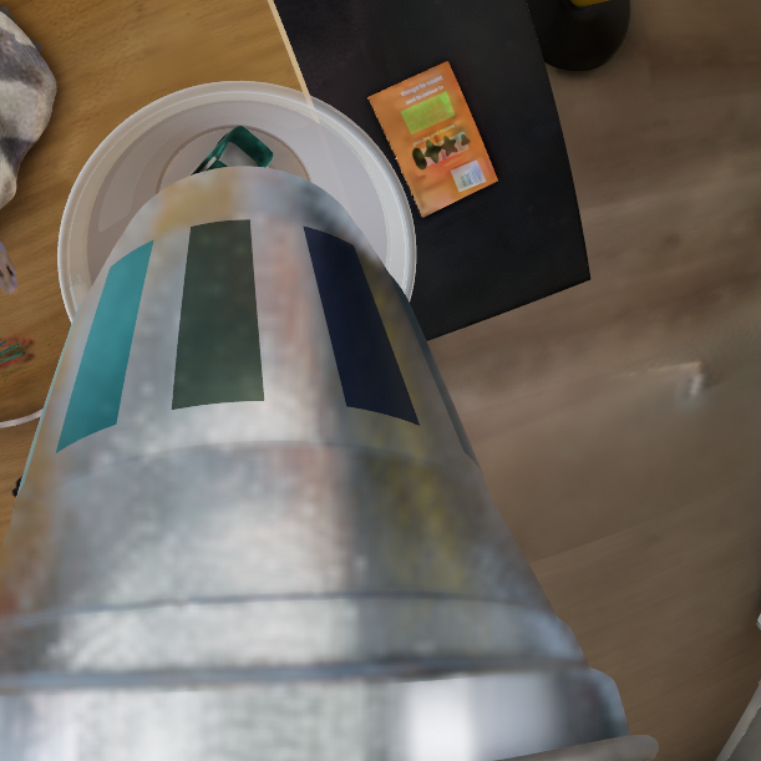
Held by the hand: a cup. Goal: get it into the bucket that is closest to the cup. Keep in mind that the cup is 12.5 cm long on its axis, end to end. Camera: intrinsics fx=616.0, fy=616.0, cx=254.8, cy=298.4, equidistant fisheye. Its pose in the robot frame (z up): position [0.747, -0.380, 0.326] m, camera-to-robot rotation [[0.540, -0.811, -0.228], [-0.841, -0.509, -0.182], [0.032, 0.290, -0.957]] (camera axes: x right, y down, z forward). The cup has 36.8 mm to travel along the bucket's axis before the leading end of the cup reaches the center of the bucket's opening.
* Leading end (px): (239, 279)
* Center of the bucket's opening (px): (236, 267)
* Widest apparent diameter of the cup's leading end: 251 px
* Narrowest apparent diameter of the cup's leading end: 205 px
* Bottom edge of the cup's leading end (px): (239, 370)
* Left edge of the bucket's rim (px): (65, 270)
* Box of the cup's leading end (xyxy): [114, 163, 364, 370]
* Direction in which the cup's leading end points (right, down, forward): [-0.06, -0.60, 0.80]
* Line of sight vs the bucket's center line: 14.0°
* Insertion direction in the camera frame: [-0.03, -0.29, 0.96]
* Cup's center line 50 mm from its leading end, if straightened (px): (241, 353)
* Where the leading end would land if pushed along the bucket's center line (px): (238, 248)
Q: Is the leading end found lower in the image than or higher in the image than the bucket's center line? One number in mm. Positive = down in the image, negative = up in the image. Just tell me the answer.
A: -6
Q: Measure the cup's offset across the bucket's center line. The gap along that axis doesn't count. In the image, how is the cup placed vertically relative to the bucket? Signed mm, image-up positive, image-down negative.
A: +6 mm
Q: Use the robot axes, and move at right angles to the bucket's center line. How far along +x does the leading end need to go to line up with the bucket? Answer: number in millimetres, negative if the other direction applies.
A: -6
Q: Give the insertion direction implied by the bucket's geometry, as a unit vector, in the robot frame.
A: [0.00, 0.00, -1.00]
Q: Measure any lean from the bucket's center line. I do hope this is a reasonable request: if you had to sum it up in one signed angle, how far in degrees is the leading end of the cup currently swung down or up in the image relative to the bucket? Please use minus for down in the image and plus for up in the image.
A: +20.3°
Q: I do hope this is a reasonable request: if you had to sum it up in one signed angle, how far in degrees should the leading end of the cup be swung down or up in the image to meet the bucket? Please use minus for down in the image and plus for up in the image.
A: -20.3°
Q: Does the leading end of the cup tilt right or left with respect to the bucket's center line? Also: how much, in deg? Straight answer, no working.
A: Left, 1.5°
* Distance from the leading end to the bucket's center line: 6 mm
